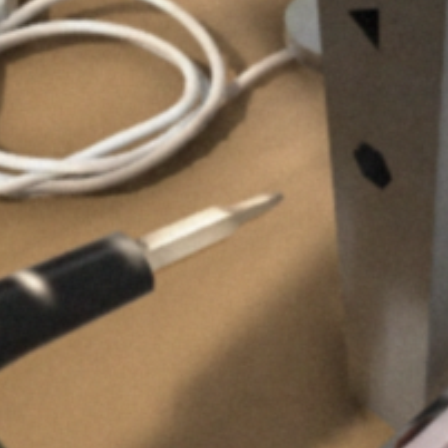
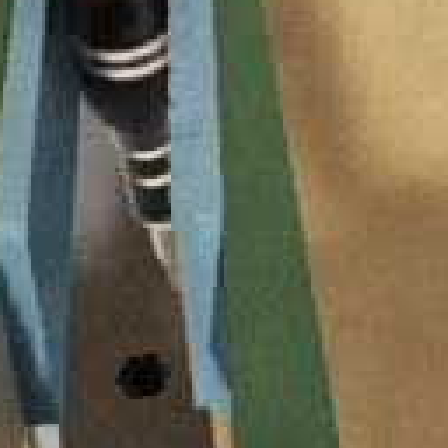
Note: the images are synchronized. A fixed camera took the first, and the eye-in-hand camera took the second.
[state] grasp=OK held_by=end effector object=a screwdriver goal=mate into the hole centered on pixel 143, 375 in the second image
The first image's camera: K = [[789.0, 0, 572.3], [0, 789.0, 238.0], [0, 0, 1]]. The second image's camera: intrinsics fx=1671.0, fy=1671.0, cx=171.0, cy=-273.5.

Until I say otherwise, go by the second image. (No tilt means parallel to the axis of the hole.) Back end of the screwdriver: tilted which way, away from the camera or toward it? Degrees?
Toward the camera, 11°
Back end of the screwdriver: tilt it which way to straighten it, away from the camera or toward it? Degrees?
Away from the camera, 11°
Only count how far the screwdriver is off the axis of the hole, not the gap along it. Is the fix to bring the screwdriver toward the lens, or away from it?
Toward the lens, 3.1 mm.
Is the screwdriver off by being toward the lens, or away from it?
Away from the lens, 3.1 mm.
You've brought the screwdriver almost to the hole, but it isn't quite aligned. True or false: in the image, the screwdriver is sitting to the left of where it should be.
False
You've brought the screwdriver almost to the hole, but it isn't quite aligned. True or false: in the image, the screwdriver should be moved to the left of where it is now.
True
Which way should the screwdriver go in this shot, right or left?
It should go left.
